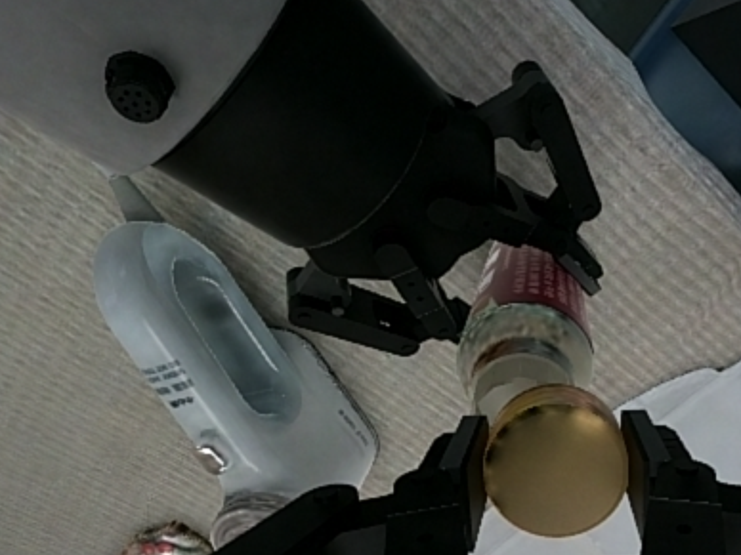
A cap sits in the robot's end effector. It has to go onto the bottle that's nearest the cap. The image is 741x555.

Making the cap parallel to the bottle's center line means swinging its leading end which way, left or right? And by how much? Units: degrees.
left, 1.7°
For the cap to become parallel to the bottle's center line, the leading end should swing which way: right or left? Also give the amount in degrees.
left, 1.7°
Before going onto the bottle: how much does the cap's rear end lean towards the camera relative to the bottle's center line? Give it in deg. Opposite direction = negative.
13.6
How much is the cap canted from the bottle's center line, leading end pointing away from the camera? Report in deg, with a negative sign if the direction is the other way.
13.6
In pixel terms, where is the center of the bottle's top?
[521, 423]
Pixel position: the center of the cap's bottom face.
[555, 447]
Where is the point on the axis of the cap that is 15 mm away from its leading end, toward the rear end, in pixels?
[555, 469]
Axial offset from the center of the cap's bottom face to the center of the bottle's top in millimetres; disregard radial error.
12.4 mm
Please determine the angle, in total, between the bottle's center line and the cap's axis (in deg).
13.7°
